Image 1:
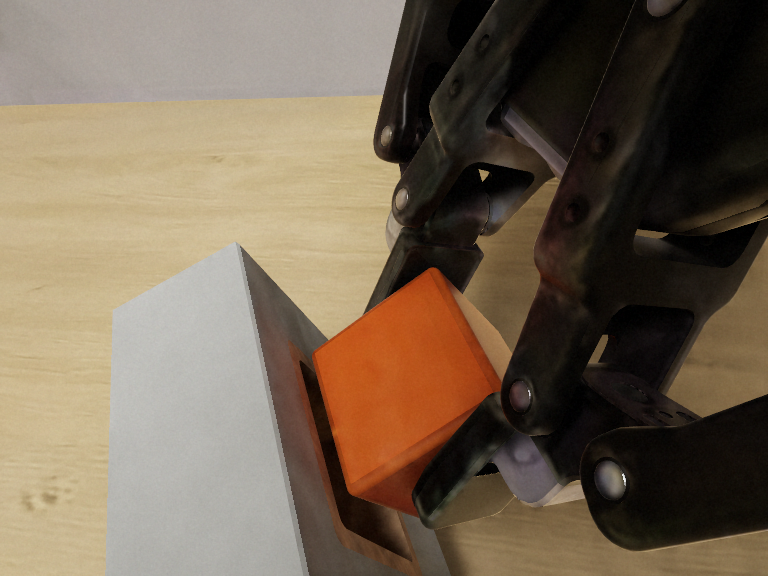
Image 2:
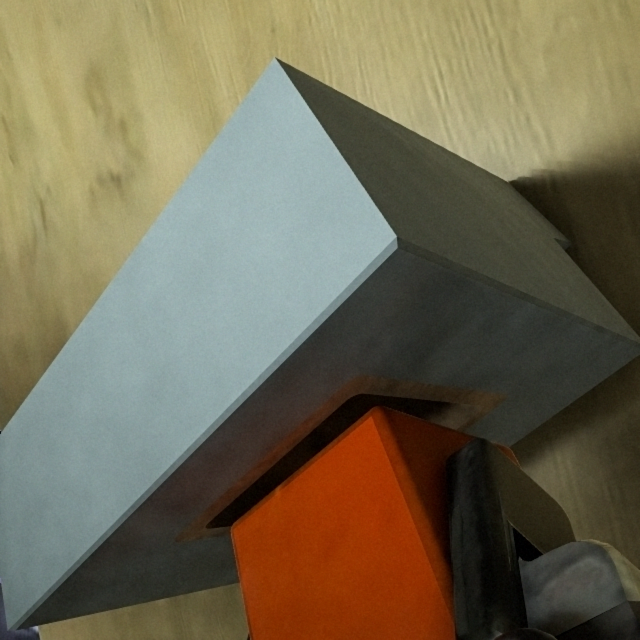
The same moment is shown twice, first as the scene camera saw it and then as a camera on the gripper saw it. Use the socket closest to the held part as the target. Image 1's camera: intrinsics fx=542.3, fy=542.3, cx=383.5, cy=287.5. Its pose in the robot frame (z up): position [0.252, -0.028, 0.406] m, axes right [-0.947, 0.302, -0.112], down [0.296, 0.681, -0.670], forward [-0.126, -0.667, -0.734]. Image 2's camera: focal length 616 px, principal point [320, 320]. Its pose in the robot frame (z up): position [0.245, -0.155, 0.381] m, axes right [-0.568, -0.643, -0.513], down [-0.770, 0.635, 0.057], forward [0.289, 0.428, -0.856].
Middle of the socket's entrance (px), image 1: [357, 462]
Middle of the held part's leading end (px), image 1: [371, 440]
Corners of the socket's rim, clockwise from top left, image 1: [297, 357], [366, 421], [414, 563], [342, 526]
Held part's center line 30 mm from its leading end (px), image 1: [470, 377]
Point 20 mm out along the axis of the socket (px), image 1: [427, 426]
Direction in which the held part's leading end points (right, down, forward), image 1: [-0.79, 0.57, 0.23]
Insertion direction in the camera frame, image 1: [-0.88, 0.47, 0.08]
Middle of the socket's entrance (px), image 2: [351, 464]
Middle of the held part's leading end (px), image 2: [373, 482]
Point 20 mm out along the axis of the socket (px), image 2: [400, 564]
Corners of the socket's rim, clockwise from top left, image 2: [200, 529], [354, 392], [486, 406], [349, 511]
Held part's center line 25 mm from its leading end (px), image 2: [424, 621]
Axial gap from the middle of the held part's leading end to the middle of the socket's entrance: 5.6 mm
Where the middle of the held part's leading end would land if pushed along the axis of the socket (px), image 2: [360, 455]
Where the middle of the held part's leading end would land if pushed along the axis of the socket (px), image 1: [352, 450]

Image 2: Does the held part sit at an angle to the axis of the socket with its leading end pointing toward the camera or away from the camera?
Away

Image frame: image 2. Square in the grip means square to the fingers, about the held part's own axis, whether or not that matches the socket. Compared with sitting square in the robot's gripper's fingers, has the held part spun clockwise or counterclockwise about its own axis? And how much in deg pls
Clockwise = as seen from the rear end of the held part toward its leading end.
Counterclockwise, 1°

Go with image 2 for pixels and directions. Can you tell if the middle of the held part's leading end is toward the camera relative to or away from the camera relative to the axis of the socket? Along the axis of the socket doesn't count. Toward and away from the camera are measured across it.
Toward

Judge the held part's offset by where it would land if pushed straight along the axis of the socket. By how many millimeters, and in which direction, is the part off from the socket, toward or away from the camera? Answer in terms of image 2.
2.3 mm toward the camera

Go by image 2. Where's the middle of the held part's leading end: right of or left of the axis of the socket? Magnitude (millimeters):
Right, 2.3 mm

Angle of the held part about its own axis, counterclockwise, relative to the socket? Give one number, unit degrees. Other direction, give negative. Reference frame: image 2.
-1

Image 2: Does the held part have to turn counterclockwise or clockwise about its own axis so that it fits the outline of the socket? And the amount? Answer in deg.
Counterclockwise, 1°

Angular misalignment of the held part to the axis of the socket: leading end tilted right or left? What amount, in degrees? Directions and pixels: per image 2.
Right, 6°

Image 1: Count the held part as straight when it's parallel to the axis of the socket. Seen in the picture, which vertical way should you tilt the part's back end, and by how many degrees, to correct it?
Down, 5°

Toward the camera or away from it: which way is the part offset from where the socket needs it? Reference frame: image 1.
Away

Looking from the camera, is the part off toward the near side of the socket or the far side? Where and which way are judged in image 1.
Far side

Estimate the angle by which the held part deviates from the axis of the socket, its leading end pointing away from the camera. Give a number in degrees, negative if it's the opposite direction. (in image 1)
10

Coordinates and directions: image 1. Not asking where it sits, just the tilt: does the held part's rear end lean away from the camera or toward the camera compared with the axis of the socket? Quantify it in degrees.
Toward, 10°
